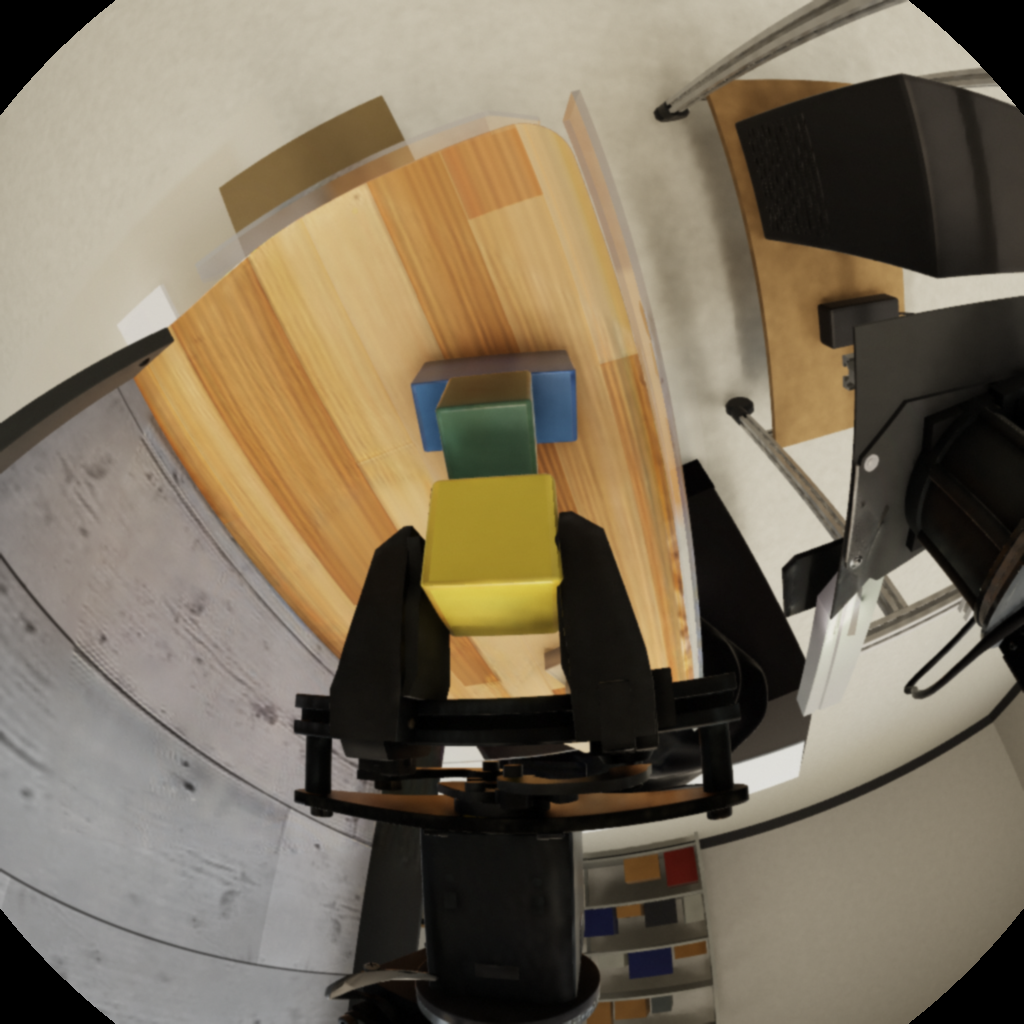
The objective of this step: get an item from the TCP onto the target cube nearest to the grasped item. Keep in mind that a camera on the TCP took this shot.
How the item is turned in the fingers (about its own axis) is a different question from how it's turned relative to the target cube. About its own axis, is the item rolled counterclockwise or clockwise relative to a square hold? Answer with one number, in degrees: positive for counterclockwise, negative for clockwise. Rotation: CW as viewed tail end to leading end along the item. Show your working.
Across its leading end, its midline runs from [443, 515] to [555, 508]
Square in the fingers, that would run from [444, 518] to [554, 505]
So it's rolled about 6° clockwise
Final answer: -6

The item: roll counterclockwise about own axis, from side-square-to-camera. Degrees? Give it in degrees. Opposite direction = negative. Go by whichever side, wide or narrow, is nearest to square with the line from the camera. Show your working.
Across its leading end, its midline runs from [443, 515] to [555, 508]
Square to the camera, that would run from [442, 511] to [554, 512]
So it's rolled about 7° counterclockwise
Final answer: 7

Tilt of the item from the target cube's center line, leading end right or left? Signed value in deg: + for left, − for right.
4

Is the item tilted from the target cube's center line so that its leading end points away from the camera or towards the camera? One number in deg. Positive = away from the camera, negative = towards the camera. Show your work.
If it were straight, the item would be seen about 36° from end-on
It's seen about 54° from end-on
Its tail end leans 54 - 36 = 18° away from the camera, so its leading end points towards the camera
Final answer: -18

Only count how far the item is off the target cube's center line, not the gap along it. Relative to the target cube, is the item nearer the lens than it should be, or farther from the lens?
Farther

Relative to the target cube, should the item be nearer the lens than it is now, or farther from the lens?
Nearer

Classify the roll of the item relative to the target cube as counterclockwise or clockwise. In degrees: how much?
1° clockwise

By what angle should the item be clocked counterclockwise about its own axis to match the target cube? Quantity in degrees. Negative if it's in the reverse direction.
1

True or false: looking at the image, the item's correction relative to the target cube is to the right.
False

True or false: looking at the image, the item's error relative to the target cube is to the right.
True
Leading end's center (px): [498, 511]
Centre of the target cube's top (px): [488, 449]
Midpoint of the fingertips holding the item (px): [496, 544]
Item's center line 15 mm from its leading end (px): [498, 561]
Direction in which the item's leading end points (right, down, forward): [-0.01, -0.81, 0.59]
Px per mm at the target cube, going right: 3.2
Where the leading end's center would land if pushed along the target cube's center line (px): [502, 461]
